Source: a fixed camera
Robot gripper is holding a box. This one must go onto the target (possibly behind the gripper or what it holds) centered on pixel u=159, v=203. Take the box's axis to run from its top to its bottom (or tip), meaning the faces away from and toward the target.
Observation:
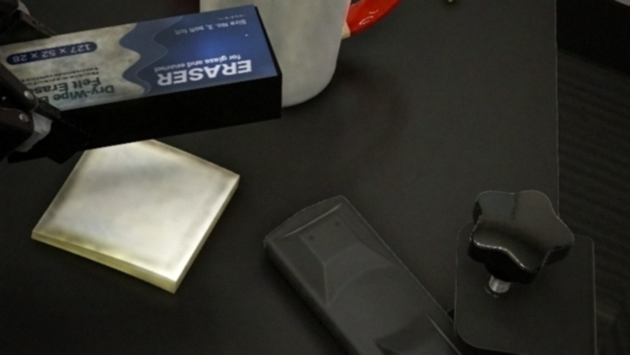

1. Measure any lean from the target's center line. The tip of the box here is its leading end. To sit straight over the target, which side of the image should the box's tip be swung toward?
Left
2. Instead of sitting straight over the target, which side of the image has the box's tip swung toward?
Right
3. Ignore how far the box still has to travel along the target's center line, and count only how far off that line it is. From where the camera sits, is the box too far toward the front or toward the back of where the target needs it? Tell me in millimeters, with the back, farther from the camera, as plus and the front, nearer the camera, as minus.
+5.3 mm
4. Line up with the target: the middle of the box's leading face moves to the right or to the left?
right
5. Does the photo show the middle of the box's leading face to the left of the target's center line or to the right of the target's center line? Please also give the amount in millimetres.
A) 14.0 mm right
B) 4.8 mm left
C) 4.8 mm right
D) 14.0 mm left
D
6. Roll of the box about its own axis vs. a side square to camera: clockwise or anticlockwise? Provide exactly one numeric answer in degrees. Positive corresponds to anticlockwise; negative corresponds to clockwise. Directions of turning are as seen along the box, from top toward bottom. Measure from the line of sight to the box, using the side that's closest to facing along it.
+5.3
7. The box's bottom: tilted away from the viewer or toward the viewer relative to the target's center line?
toward
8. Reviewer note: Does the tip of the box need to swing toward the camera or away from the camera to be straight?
The tip needs to swing 3.2° away from the camera.
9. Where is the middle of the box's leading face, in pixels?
x=136, y=102
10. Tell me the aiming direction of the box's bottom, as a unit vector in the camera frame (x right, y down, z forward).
[0.01, 0.70, 0.72]
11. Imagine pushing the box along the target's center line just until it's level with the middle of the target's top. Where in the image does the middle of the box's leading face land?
x=131, y=194
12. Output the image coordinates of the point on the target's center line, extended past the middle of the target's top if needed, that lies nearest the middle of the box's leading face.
x=165, y=112
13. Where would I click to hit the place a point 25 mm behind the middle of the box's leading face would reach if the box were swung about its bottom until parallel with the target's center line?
x=138, y=65
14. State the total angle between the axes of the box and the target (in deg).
7.1°
